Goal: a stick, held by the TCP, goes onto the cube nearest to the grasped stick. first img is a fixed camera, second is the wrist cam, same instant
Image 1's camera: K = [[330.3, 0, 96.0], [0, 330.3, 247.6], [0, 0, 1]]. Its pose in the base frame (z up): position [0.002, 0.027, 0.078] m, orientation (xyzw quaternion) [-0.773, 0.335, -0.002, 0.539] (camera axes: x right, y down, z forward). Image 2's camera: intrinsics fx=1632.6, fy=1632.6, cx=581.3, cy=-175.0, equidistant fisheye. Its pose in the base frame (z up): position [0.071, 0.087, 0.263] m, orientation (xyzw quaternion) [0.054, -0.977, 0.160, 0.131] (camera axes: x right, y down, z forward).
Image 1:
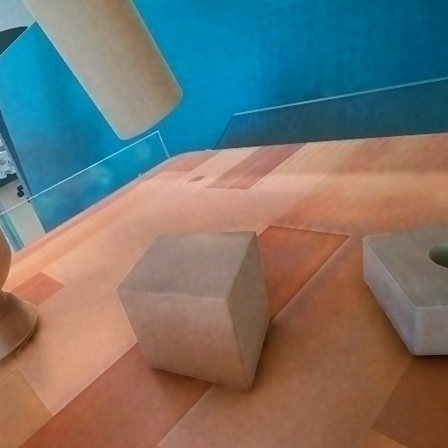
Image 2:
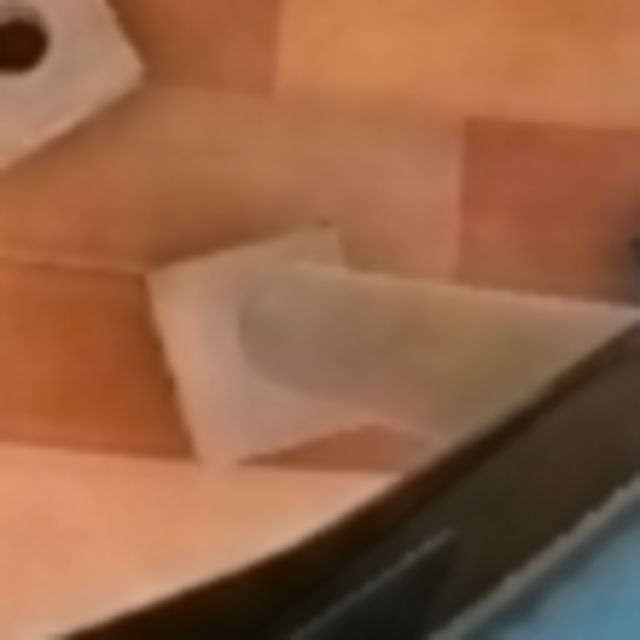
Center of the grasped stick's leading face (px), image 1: (149, 116)
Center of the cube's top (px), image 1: (185, 259)
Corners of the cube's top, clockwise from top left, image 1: (157, 233), (256, 229), (227, 300), (113, 290)
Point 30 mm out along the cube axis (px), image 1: (152, 151)
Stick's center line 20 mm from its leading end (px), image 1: (92, 23)
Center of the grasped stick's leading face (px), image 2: (297, 328)
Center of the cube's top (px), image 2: (266, 346)
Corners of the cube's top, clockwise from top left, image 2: (140, 272), (332, 220), (392, 416), (200, 472)
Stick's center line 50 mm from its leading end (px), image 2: (510, 367)
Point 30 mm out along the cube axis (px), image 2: (288, 348)
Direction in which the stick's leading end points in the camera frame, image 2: [-0.54, 0.20, 0.82]
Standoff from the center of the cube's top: 3.75 cm
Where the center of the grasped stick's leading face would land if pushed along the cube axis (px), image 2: (268, 328)
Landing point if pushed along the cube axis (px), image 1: (192, 262)
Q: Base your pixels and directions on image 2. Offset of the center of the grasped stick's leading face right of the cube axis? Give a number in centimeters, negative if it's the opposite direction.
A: 0.03
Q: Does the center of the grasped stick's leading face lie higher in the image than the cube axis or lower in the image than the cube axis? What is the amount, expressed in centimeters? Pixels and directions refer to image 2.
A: Higher, 0.26 cm
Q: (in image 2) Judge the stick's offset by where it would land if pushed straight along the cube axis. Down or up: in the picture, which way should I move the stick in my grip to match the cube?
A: down
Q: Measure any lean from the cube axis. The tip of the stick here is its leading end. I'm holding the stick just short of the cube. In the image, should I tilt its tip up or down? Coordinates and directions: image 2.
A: Down
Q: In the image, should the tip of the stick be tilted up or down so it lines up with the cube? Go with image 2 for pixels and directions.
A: down
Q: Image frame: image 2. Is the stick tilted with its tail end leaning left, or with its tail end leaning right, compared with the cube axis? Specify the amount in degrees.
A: Right, 17°
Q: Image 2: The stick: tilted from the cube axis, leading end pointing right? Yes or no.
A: No
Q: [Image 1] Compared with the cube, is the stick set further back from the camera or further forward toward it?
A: Further forward
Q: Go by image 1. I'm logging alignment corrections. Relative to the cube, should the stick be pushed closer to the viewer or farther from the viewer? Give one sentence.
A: It should be pushed farther from the viewer.
